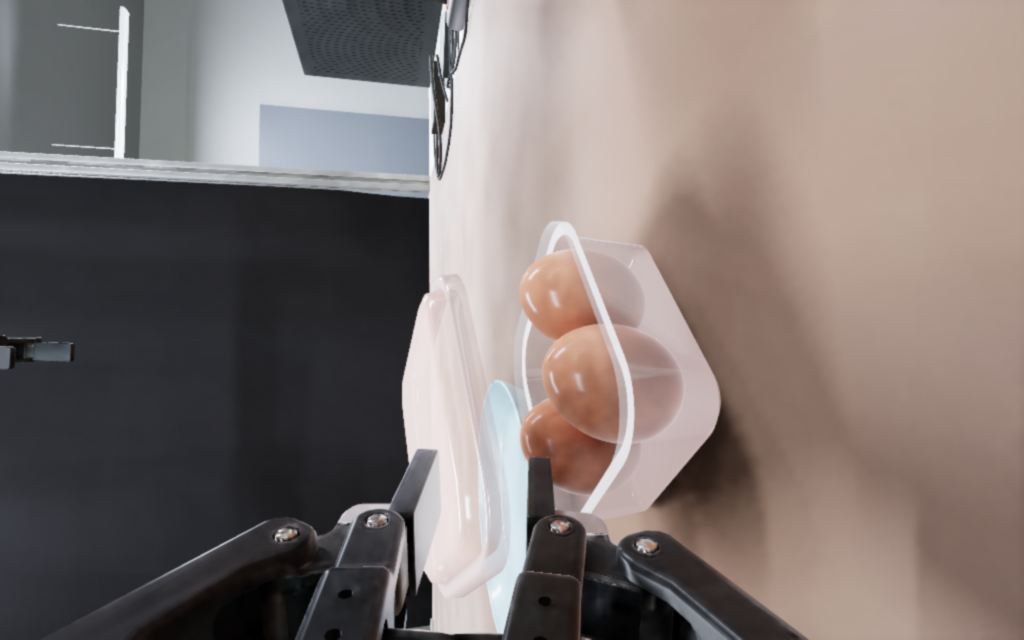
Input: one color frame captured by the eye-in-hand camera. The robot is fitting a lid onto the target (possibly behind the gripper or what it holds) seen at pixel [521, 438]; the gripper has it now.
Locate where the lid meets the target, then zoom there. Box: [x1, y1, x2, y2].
[200, 80, 760, 640]
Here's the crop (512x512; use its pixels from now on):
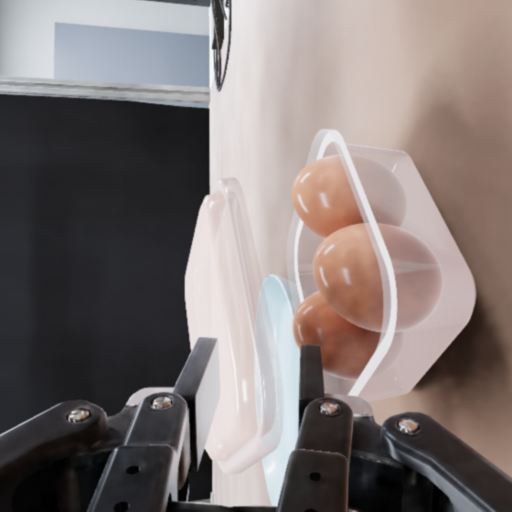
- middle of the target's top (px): (294, 327)
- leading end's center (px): (233, 327)
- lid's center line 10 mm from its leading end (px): (209, 329)
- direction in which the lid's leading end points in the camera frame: [0.94, -0.03, 0.34]
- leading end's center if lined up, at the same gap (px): (233, 331)
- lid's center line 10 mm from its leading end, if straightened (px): (208, 328)
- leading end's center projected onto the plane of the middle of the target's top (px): (293, 323)

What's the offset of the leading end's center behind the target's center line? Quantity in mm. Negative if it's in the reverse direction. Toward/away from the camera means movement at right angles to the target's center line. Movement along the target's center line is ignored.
0.0

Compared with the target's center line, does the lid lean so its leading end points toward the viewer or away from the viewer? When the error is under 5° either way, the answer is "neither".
away

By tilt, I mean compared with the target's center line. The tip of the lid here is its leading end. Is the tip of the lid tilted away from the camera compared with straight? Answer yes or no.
yes

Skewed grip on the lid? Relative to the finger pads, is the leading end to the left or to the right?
right

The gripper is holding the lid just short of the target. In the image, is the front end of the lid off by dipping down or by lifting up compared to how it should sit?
up

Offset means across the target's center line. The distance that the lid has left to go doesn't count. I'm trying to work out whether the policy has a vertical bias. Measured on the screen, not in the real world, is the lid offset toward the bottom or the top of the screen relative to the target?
Top

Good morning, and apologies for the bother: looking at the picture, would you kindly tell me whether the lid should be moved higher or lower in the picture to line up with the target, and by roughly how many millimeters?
Lower, by 1.7 mm
